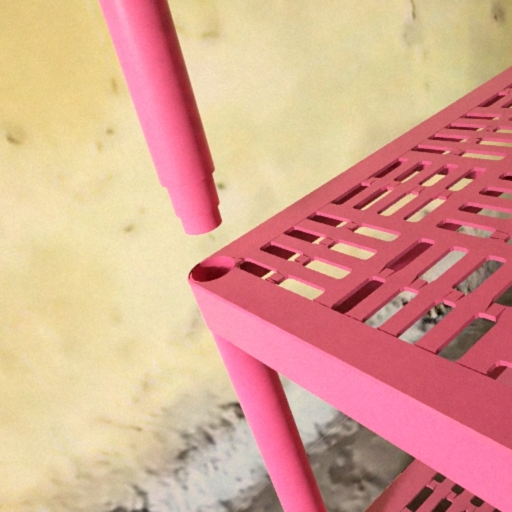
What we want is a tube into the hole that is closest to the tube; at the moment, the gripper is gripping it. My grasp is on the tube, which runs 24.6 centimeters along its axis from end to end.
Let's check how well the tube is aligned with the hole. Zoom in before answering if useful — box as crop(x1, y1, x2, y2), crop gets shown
crop(90, 80, 340, 330)
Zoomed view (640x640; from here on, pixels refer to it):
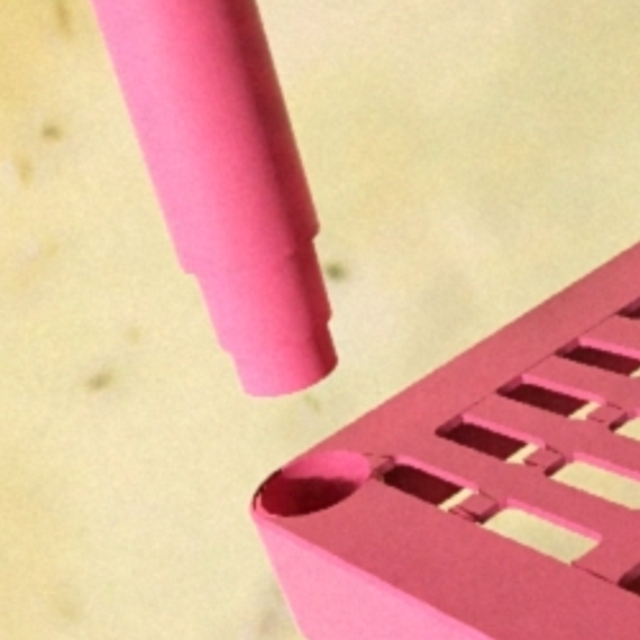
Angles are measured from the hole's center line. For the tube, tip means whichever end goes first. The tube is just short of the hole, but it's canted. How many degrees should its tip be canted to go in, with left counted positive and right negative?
-3°
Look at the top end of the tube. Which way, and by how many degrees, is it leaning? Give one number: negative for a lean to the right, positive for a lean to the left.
-3°
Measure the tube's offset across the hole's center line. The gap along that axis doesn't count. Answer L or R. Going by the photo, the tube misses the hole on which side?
R
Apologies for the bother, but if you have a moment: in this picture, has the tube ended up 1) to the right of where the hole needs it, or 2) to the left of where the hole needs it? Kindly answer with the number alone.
1
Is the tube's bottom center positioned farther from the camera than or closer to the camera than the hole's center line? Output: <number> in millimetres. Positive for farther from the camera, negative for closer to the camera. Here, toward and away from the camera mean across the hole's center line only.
0.1
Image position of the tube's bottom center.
[289, 372]
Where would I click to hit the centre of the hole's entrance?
[315, 484]
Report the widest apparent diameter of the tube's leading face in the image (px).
102 px
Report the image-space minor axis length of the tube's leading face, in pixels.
40 px
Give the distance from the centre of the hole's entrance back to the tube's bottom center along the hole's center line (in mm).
22.7 mm
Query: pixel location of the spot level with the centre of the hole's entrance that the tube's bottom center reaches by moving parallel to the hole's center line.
[329, 478]
